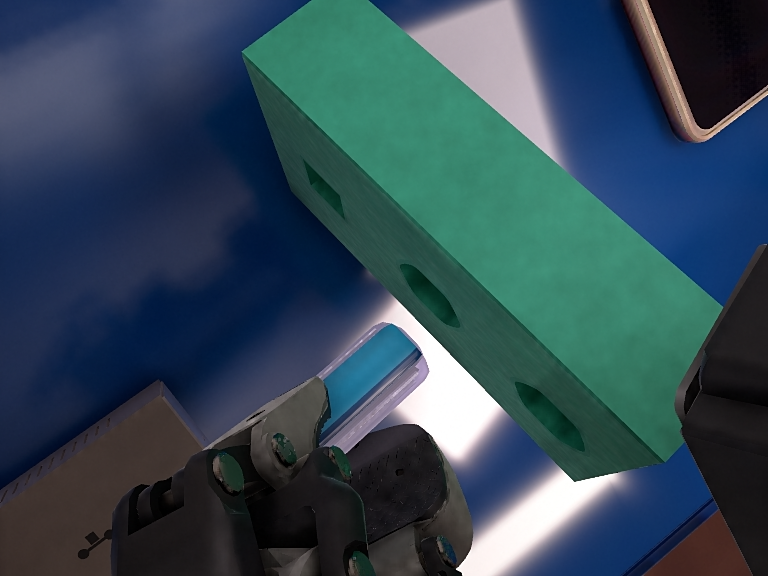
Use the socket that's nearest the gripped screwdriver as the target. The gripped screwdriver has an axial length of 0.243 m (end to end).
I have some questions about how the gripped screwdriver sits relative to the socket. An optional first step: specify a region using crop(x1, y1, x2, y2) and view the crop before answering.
crop(310, 230, 580, 500)
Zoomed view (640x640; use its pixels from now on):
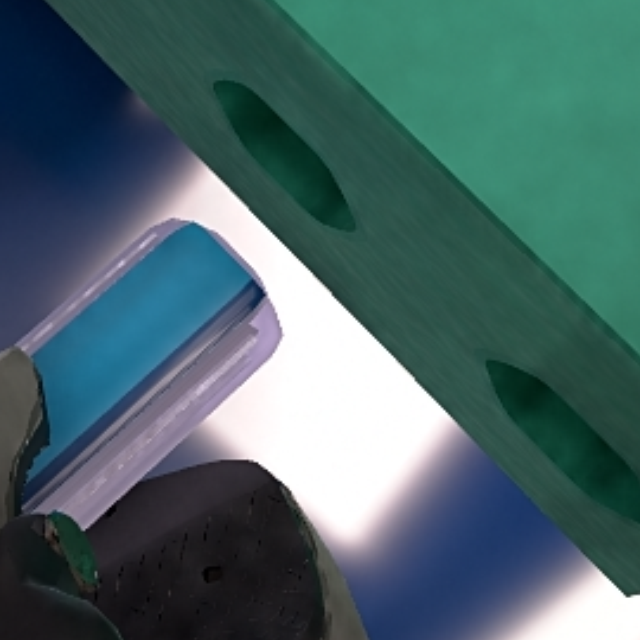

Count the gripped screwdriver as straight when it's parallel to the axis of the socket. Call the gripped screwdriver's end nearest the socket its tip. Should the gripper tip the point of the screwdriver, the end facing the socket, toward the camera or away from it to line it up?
Toward the camera

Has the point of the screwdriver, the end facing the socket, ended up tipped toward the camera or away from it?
Away from it

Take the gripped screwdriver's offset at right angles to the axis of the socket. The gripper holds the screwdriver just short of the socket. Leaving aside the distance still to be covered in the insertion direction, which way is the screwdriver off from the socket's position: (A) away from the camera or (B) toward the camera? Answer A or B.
B

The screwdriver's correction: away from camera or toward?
Away from the camera.

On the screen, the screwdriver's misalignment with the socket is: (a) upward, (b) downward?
(b) downward

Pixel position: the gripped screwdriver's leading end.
(237, 267)

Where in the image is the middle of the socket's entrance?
(283, 156)

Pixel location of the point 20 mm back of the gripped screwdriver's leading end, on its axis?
(122, 370)

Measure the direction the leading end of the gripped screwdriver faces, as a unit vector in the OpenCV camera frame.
[0.73, -0.63, 0.27]

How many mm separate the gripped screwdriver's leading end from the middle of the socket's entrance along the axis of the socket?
16.9 mm

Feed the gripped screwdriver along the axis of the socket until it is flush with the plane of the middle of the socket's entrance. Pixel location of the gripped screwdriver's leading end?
(331, 183)

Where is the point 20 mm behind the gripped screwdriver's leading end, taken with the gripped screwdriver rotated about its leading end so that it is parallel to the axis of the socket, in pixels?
(122, 371)
